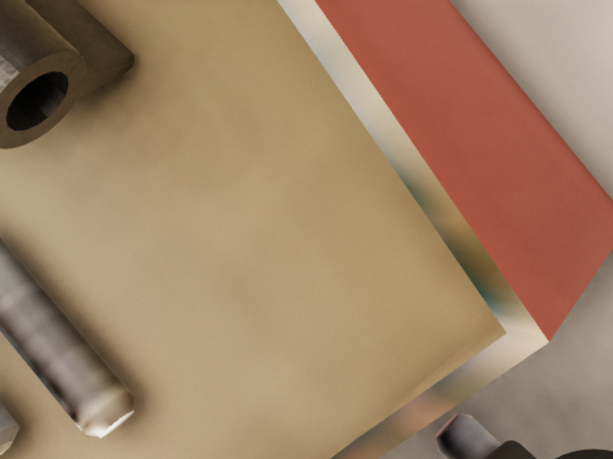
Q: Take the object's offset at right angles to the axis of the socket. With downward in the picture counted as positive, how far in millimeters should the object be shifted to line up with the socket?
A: +8.5 mm
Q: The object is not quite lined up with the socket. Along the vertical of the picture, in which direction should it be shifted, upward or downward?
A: Downward
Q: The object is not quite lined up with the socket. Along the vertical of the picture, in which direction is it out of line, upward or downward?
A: Upward
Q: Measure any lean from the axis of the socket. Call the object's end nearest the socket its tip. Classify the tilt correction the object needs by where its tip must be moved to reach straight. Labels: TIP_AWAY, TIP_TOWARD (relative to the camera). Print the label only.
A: TIP_AWAY
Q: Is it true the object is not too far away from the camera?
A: No
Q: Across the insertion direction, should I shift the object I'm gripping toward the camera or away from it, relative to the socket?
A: I should shift it toward the camera.
